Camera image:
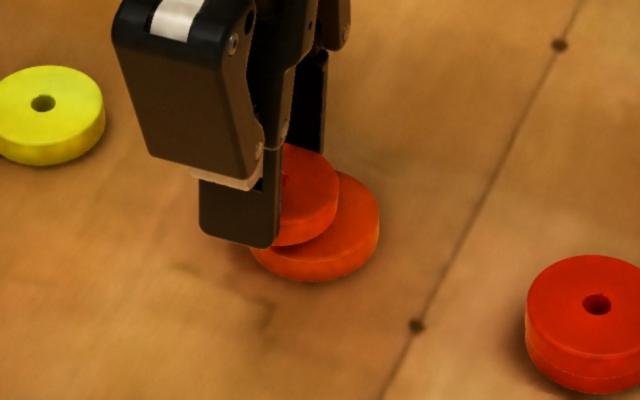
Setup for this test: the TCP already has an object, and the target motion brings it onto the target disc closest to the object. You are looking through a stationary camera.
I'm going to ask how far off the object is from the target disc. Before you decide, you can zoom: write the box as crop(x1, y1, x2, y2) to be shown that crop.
crop(110, 0, 500, 390)
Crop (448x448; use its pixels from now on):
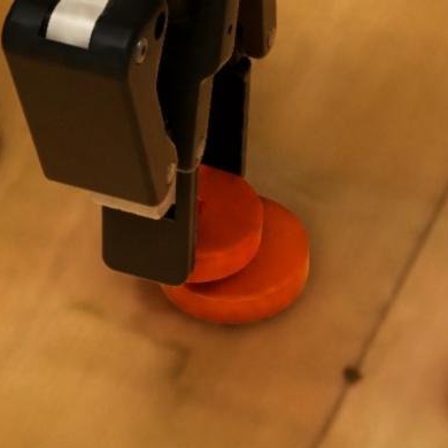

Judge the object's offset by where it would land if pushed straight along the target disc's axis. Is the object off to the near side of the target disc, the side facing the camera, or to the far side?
near

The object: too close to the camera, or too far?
Too close

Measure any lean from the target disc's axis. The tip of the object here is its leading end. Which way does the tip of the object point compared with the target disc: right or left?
Left

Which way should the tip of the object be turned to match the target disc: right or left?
Right

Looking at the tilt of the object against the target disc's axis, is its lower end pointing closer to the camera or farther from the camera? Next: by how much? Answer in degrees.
4 degrees closer

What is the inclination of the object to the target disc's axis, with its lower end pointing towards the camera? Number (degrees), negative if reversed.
4

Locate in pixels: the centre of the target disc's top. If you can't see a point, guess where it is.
(232, 243)

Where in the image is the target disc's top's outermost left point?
(155, 245)

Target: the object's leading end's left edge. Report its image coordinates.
(112, 230)

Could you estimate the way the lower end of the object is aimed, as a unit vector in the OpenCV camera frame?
[-0.09, 0.76, 0.65]

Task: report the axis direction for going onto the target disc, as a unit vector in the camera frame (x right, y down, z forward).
[0.01, 0.71, 0.71]

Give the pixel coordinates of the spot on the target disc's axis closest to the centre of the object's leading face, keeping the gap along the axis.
(232, 229)

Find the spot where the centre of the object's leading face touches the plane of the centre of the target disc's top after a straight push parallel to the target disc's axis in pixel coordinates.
(187, 248)
